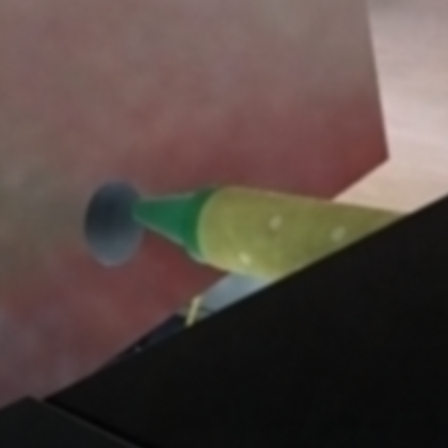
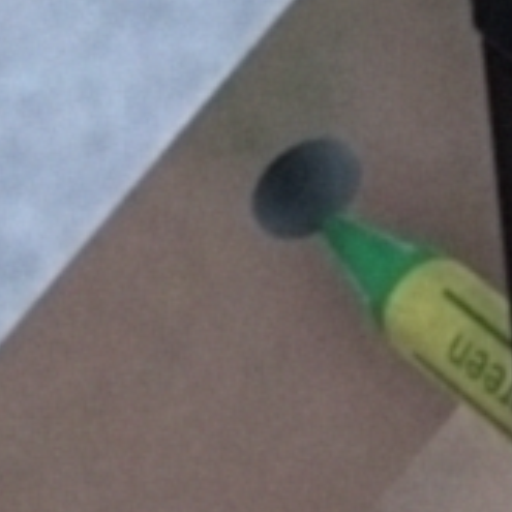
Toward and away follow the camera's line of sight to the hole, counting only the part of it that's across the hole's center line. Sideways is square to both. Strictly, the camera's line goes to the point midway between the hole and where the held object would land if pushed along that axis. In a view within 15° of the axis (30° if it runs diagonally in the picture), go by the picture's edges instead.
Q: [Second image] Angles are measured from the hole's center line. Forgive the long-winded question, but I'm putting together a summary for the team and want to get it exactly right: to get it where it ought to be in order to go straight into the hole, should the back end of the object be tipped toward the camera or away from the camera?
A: Away
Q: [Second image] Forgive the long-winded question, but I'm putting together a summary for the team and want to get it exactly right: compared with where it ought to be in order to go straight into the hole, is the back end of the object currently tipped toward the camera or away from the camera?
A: Toward
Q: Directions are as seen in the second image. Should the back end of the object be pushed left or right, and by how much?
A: Left, 8°
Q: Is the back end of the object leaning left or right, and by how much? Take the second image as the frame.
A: Right, 8°
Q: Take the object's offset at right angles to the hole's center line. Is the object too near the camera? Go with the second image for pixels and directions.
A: No
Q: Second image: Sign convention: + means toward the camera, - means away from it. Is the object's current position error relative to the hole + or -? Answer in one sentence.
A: The error is -.
